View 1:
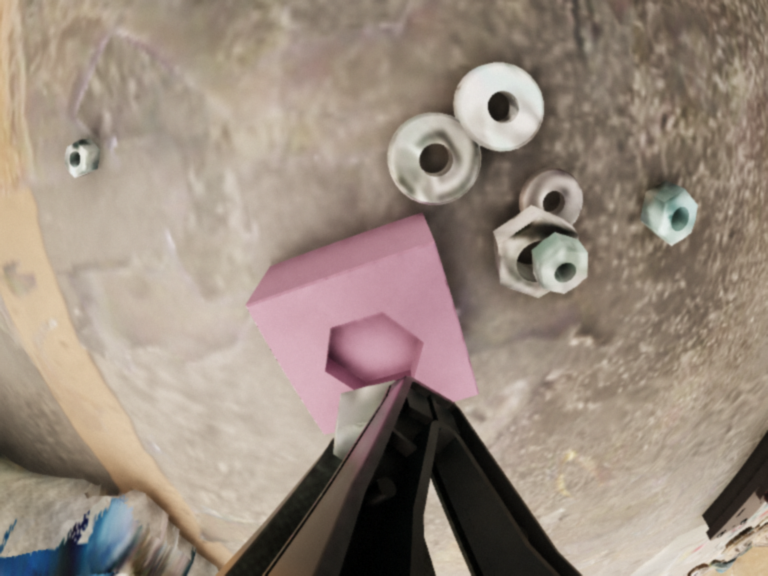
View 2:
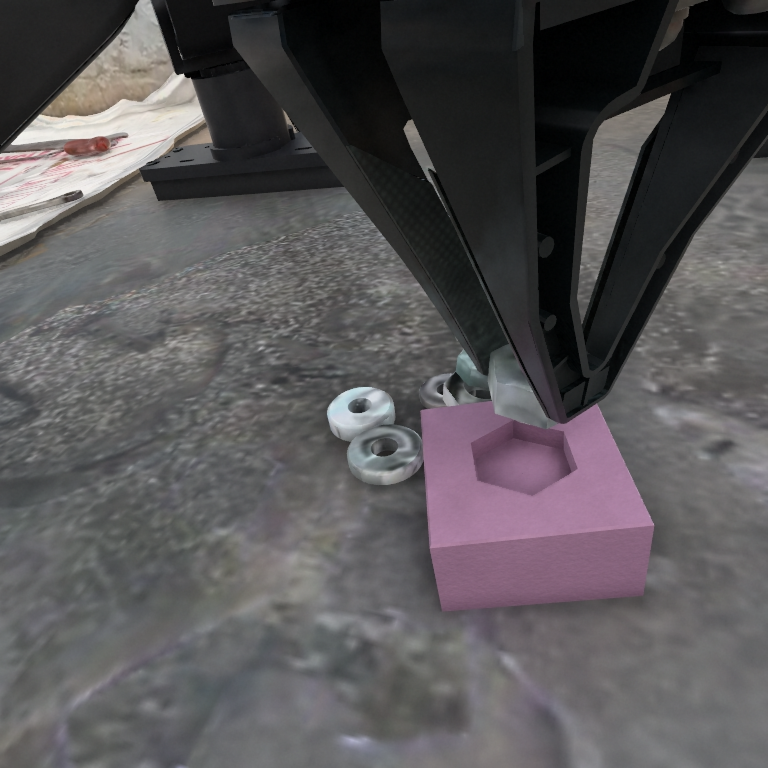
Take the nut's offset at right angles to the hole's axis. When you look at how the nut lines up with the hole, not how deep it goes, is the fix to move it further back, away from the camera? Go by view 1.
No

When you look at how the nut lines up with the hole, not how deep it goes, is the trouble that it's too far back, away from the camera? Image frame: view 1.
Yes

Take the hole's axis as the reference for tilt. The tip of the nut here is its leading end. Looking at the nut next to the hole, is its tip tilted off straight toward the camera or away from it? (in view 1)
Its tip is tilted off toward the camera.

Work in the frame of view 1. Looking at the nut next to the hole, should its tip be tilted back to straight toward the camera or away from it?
Its tip should be tilted back away from the camera.

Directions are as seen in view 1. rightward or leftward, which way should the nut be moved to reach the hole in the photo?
leftward

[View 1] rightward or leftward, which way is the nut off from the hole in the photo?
rightward
